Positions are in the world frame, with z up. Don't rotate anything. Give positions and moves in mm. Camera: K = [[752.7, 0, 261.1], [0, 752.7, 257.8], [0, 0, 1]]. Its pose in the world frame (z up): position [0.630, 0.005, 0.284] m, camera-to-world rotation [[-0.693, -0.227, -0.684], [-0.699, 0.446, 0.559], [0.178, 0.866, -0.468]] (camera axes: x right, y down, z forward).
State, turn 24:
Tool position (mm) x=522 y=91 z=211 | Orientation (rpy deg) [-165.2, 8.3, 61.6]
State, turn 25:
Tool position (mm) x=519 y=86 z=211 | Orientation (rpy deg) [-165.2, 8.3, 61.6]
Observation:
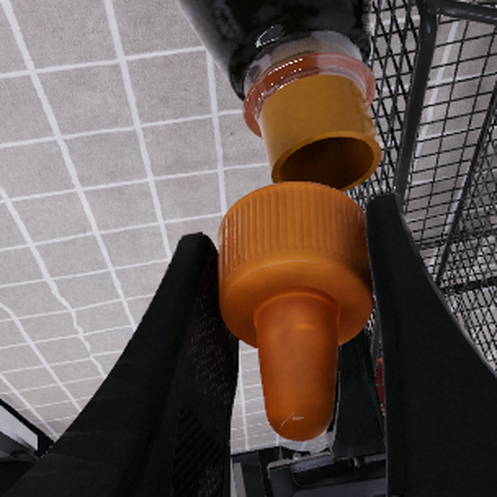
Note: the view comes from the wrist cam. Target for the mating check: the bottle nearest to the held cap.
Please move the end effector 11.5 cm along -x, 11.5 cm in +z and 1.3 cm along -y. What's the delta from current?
x=-115 y=-13 z=115
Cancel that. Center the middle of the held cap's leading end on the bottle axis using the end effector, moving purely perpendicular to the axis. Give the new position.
x=510 y=79 z=211
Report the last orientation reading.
[-165.2, 8.3, 61.6]
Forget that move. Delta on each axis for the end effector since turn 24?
x=-3 y=-5 z=0
